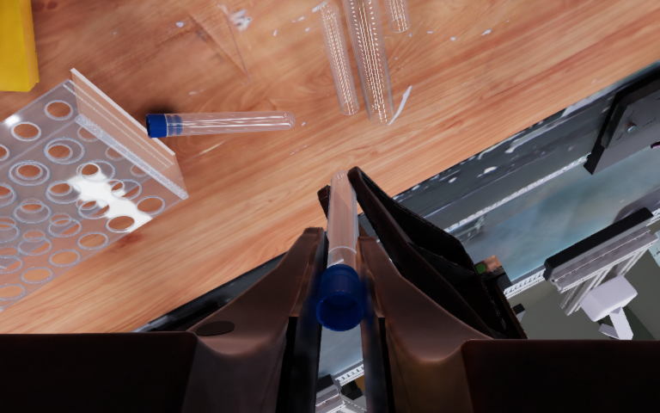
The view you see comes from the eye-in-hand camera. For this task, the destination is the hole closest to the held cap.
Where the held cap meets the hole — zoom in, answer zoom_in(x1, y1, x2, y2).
zoom_in(270, 210, 410, 350)
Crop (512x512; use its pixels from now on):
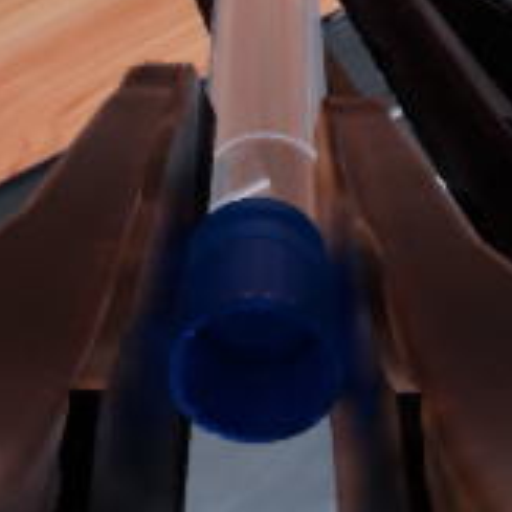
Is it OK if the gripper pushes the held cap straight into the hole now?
No. Move the held cap 0.6 mm to the right and 2.7 mm further from the camera. Then guide it straight in.
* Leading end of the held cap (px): [257, 245]
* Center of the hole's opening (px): [264, 192]
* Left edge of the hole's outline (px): [200, 191]
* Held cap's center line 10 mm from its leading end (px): [255, 318]
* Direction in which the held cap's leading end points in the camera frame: [0.03, -0.41, 0.91]
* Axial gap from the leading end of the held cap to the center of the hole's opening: 12.4 mm
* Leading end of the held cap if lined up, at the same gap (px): [264, 272]
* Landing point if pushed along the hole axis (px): [258, 166]
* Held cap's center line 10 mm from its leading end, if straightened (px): [256, 318]
